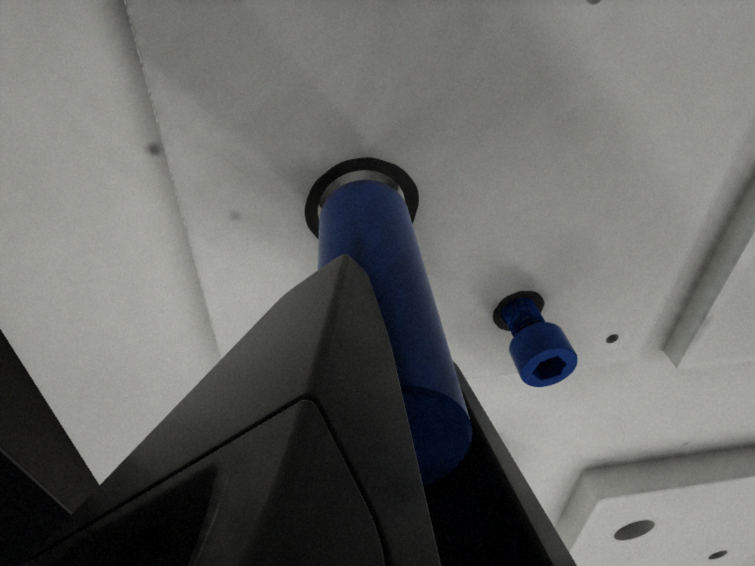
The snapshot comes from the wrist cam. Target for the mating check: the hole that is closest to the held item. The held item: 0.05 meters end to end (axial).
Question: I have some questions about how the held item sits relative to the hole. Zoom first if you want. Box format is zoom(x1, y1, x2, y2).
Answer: zoom(240, 80, 500, 340)
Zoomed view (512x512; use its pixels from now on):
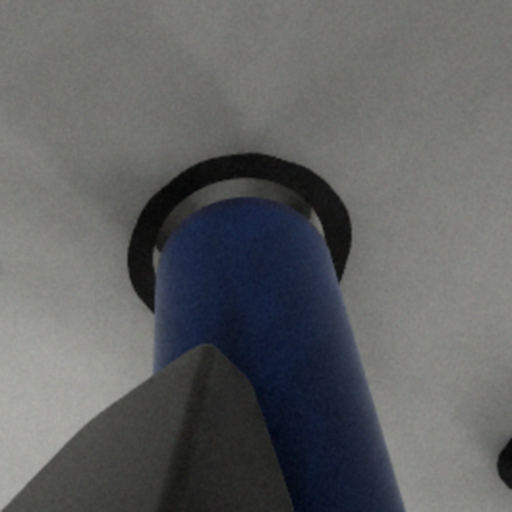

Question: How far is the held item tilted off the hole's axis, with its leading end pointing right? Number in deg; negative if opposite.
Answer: 3

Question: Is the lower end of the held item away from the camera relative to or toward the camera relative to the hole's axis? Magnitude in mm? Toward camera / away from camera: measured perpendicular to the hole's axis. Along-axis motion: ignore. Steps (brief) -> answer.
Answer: Leading end at (244, 278), hole at (240, 256)
Gap along the axis ≈ 8.6 mm
Pushed straight in, it lands at (232, 229)
Its miss has a component of 28.4 px toward the camera
Scale that way ≈ 8.79 px/mm
Offset = 28.4 / 8.79 = 3.2 mm
Answer: Toward, 3.2 mm

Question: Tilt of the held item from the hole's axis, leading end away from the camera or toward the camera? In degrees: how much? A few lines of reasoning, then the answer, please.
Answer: Leading end at (244, 278)
20 mm back along its center line: (260, 400)
If it were straight, that would be at (280, 422)
The difference has a component of 24.2 px toward the camera
At about 10.02 px/mm, that's 24.2 / 10.02 = 2.4 mm
Its tail end leans asin(2.4 / 20) = 7° that way, so its leading end points away from the camera
Answer: Away, 7°
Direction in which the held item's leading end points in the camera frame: [-0.08, -0.55, 0.83]
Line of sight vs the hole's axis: 33°
